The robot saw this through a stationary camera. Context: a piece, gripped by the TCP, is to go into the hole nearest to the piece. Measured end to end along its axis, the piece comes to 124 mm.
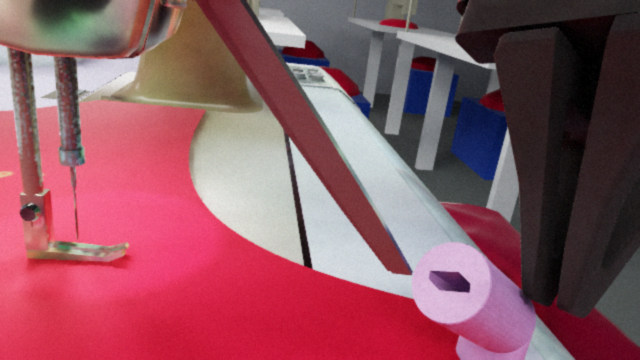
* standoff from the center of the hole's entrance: 23.7 mm
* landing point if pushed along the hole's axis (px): [442, 298]
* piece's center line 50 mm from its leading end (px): [303, 126]
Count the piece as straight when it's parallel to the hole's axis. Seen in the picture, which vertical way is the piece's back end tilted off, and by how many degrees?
Up, 10°
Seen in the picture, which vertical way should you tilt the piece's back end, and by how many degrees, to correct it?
Down, 10°
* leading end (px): [400, 271]
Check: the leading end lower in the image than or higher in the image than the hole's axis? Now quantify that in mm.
lower, 4.3 mm
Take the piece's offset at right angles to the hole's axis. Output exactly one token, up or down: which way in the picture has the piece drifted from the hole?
down
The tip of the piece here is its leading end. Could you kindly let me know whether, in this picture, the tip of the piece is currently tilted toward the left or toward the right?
The tip is tilted toward the left.
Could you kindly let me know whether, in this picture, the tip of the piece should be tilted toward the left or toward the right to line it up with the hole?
The tip should be tilted toward the right.
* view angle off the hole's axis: 28°
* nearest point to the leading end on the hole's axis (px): [408, 252]
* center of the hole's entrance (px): [448, 281]
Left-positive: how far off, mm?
2.6 mm
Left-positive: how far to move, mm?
-2.6 mm
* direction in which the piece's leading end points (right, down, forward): [0.44, 0.62, 0.65]
